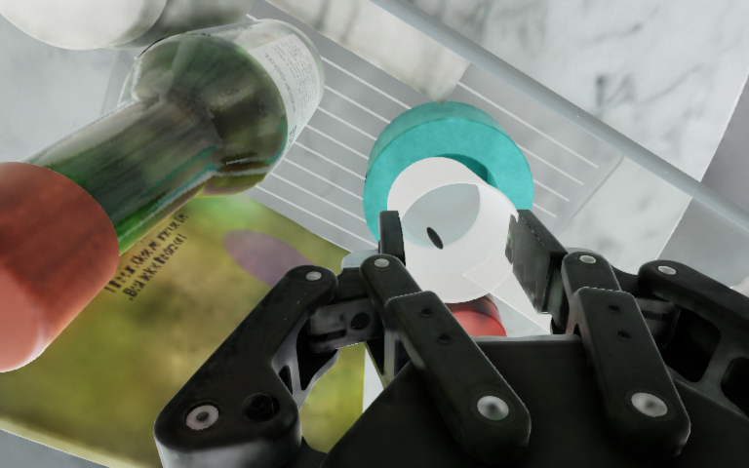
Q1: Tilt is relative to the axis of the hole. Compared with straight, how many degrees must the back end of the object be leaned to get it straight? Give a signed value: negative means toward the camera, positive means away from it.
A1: +6°

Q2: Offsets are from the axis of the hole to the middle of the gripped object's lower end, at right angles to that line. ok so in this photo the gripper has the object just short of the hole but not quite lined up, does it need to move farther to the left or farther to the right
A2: farther to the right

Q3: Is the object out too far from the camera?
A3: No

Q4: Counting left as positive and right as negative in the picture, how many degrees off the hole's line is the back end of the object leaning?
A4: -6°
